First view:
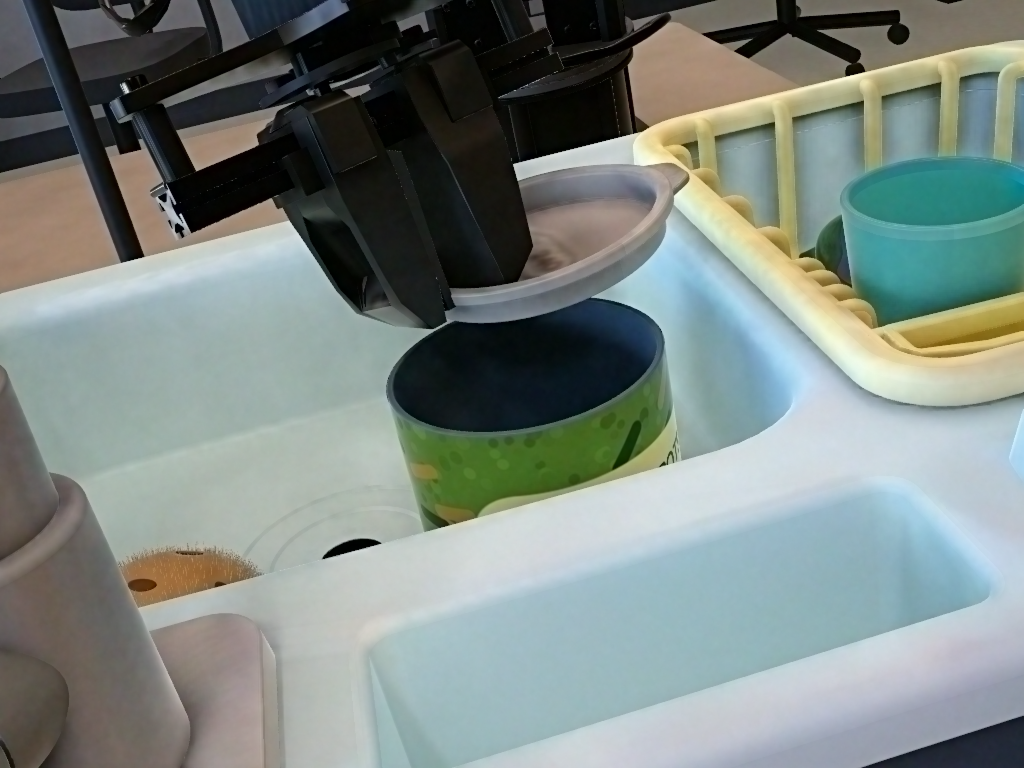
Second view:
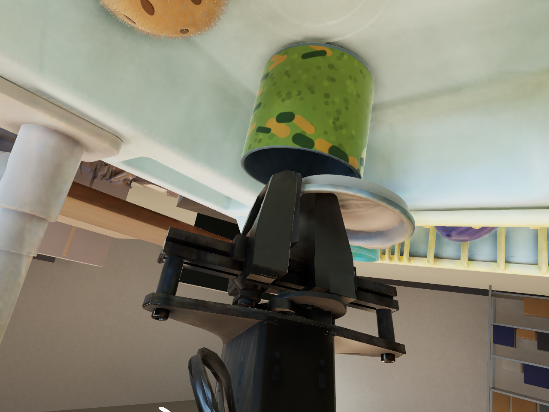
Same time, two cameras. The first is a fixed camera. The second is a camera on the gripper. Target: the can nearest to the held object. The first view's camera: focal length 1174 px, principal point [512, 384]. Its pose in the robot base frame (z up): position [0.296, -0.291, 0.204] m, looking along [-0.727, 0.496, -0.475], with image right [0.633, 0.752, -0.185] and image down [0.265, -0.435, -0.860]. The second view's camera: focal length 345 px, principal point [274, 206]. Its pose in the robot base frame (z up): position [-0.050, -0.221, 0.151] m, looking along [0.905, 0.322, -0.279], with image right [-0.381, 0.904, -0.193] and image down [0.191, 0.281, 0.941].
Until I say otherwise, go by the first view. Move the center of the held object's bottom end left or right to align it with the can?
Left

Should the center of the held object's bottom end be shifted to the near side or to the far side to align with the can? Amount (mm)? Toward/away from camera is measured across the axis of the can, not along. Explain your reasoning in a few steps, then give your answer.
The first view: leading end at [545, 259], can at [523, 359]
The second view: leading end at [346, 205], can at [299, 175]
Let g be the gap along the axis, d the offset away from the first view's camera, and s the offset to the right in the first view
s ≈ 9.3 mm
In the first view it looks 22.0 mm out along the axis: 0.89 g + 0.46 d - 0.01 s = 22.0
In the second view it looks 25.3 mm across the axis (right is positive): 0.86 d + 0.51 s = 25.3
Solving: g = 12.5 mm, d = 23.9 mm
So: 23.9 mm to the near side

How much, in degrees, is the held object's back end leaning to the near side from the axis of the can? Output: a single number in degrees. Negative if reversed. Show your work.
Leading end at [545, 259]
10 mm back along its center line: [532, 221]
If it were straight, that would be at [537, 220]
The difference has a component of 0.2 px to the near side
At about 1.54 px/mm, that's 0.2 / 1.54 = 0.1 mm
Its back end leans asin(0.1 / 10) = 1° that way, so its leading end points to the far side
So: 1
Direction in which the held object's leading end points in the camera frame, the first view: [0.30, 0.83, 0.48]
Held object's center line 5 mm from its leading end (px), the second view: [344, 214]
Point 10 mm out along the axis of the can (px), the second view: [296, 193]
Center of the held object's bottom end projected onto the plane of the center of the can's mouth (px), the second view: [349, 181]
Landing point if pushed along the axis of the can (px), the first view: [554, 306]

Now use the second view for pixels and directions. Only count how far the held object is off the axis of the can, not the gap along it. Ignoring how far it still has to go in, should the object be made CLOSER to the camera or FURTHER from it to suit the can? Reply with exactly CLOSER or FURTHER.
FURTHER
